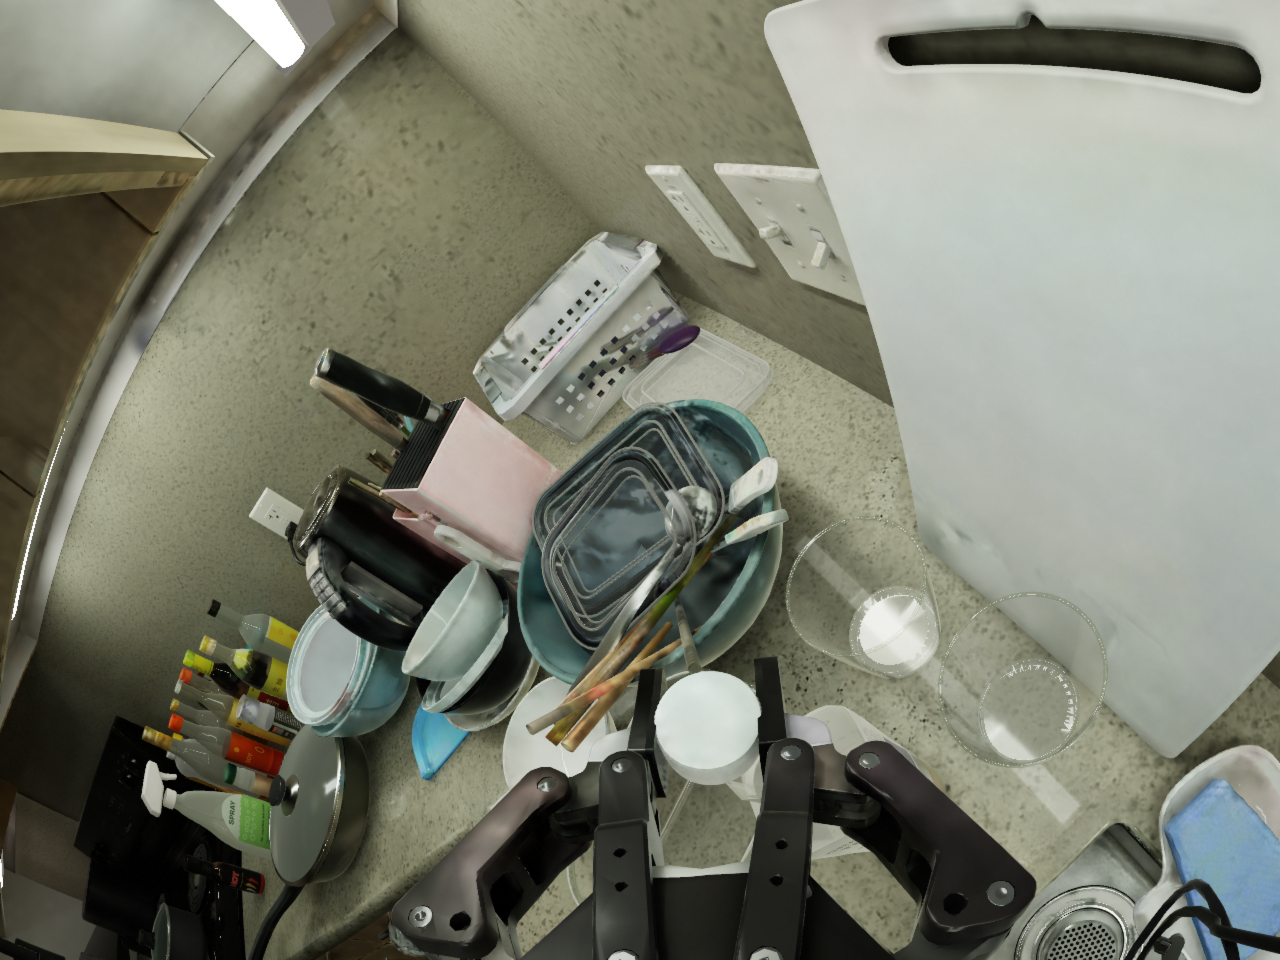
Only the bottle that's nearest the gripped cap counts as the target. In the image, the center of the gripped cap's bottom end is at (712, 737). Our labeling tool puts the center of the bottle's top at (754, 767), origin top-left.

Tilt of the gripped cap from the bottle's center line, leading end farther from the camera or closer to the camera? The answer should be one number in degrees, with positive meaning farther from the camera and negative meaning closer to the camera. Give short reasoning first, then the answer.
Leading end at (712, 737)
10 mm back along its center line: (709, 726)
If it were straight, that would be at (694, 731)
The difference has a component of 10.7 px closer to the camera
At about 2.88 px/mm, that's 10.7 / 2.88 = 3.7 mm
Its tail end leans asin(3.7 / 10) = 22° that way, so its leading end points farther from the camera
Final answer: 22
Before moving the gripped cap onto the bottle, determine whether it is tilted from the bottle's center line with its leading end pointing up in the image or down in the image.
Down
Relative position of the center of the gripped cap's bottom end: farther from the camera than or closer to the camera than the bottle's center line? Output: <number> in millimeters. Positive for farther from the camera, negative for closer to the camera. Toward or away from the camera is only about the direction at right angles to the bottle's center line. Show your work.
Leading end at (712, 737), bottle at (754, 767)
Gap along the axis ≈ 38.2 mm
Pushed straight on, it lands at (769, 755)
Its miss has a component of 10.5 px closer to the camera
Scale that way ≈ 2.47 px/mm
Offset = 10.5 / 2.47 = 4.3 mm
Final answer: -4.3
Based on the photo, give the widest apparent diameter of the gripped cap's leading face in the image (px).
102 px
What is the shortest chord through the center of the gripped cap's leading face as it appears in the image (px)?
93 px
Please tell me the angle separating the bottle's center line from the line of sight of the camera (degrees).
29°
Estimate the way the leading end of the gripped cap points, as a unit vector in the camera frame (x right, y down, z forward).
[0.19, 0.68, 0.70]
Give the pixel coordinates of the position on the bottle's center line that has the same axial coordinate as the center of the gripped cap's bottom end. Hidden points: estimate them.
(695, 750)
